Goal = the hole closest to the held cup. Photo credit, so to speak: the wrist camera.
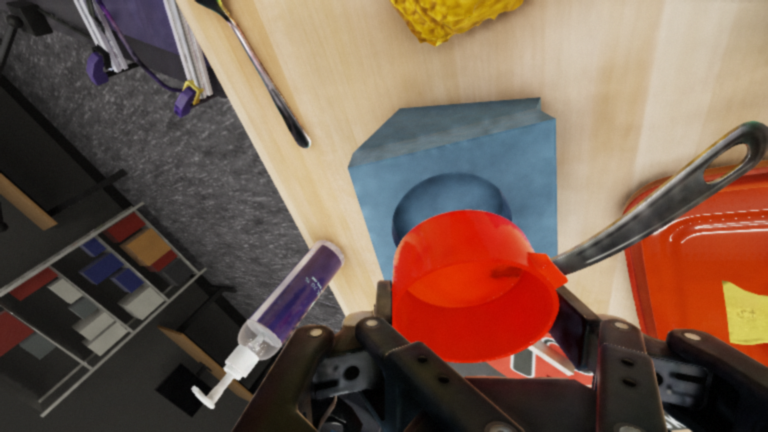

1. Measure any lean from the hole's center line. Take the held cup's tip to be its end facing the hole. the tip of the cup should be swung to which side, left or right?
left
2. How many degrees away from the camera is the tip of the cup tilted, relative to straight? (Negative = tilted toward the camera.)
-7°
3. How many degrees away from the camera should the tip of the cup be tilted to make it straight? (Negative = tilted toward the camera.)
7°
